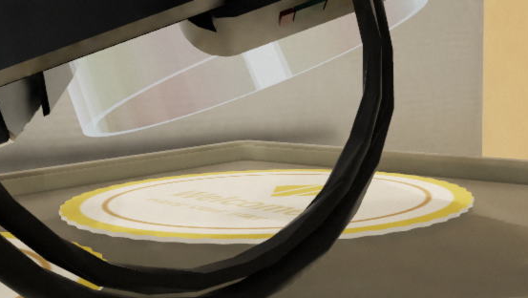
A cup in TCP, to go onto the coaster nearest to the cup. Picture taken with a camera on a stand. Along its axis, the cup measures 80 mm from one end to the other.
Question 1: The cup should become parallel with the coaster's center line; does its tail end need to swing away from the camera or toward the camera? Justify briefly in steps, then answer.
If it were straight, the cup would be seen about 88° from end-on
It's seen about 97° from end-on
Its tail end leans 97 - 88 = 9° away from the camera, so its leading end points toward the camera
Final answer: toward
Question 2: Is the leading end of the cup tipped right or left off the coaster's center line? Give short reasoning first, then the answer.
Leading end at (257, 69)
10 mm back along its center line: (238, 21)
If it were straight, that would be at (255, 17)
The difference has a component of 17.4 px left
At about 5.16 px/mm, that's 17.4 / 5.16 = 3.4 mm
Its tail end leans asin(3.4 / 10) = 20° that way, so its leading end points right
Final answer: right
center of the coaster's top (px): (267, 196)
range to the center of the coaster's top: 19.5 cm
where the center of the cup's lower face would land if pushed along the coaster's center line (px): (261, 194)
